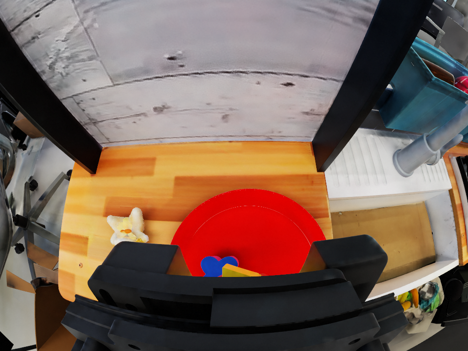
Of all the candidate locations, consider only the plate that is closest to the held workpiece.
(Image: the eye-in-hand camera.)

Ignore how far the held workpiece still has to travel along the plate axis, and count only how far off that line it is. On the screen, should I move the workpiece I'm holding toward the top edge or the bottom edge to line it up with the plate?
top
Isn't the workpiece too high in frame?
No
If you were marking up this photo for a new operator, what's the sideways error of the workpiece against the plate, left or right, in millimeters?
Left, 9.4 mm
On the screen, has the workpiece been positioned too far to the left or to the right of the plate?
It has been positioned too far to the left.
